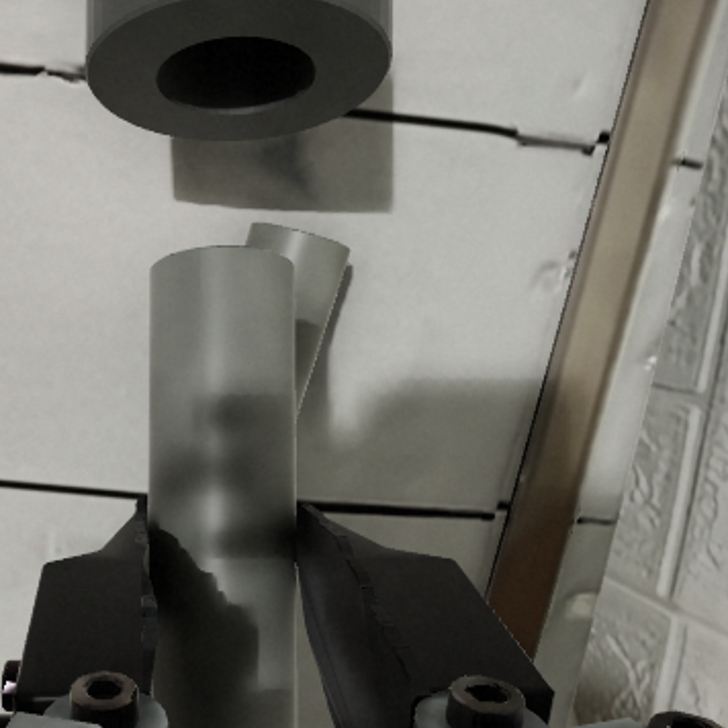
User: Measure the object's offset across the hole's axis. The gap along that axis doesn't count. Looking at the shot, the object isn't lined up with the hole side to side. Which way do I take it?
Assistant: Right
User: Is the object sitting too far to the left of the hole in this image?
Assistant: Yes
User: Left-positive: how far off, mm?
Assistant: 2 mm
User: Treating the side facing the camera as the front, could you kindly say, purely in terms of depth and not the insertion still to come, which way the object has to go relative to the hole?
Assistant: Toward the front
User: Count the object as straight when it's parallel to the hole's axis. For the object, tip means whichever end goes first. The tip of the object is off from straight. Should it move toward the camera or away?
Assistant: toward
